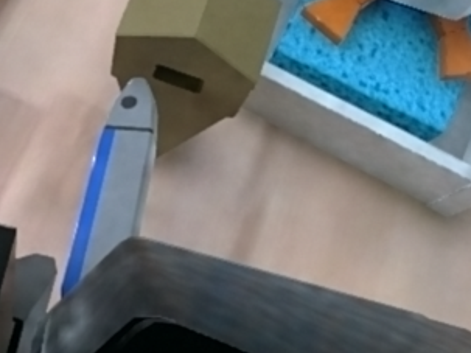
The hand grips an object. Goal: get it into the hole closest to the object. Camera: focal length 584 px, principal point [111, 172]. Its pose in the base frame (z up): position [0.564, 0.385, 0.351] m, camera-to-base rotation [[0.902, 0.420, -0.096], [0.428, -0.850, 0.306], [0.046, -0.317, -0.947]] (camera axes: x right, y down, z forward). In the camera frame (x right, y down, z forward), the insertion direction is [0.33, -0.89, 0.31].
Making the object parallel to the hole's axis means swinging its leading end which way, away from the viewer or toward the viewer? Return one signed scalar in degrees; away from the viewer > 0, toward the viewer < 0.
-11
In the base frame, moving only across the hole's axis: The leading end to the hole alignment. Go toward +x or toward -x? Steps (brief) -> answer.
Move to the right ≈ 8.0 mm, along [0.99, 0.10, -0.04]
Move away from the viewer ≈ 1.5 mm, along [-0.04, 0.00, -1.00]
x: 8.0 × 0.99 + 1.5 × -0.04 = 7.9 mm
So: +x
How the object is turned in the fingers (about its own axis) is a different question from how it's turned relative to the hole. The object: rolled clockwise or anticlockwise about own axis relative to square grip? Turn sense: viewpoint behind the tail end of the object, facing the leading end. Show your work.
Across its leading end, its midline runs from [131, 85] to [150, 86]
Square in the fingers, that would run from [132, 82] to [149, 88]
So it's rolled about 22° anticlockwise
So: anticlockwise
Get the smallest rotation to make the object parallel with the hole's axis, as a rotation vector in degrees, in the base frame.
[11, 1, -7]
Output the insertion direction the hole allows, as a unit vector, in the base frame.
[-0.10, 0.99, 0.00]
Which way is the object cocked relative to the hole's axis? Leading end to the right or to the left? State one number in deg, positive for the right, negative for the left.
-7
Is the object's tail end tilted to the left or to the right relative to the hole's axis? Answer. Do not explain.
right
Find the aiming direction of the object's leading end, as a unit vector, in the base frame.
[-0.22, 0.96, -0.19]
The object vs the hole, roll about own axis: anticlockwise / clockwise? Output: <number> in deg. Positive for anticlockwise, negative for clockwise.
17
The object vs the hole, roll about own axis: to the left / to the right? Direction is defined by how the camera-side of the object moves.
left
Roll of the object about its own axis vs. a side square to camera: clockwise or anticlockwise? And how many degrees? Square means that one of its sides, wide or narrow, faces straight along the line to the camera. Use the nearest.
15 deg anticlockwise
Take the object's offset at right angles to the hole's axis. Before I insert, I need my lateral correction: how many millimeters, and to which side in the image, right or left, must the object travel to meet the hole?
8.0 mm, right
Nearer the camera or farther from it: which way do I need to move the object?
Farther from it.
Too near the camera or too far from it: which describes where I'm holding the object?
Too near the camera.
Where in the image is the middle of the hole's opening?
[178, 79]
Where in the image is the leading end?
[140, 85]
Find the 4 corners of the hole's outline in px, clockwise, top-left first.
[156, 63], [206, 80], [199, 94], [151, 77]
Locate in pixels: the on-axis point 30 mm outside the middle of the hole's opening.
[139, 187]
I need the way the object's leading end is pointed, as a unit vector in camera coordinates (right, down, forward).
[0.20, -0.85, 0.50]
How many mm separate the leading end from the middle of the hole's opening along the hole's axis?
5.9 mm
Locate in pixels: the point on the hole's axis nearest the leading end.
[170, 99]
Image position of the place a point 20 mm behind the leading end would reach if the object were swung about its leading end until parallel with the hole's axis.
[113, 158]
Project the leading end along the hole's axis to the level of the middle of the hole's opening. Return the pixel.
[148, 65]
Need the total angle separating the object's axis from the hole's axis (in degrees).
13
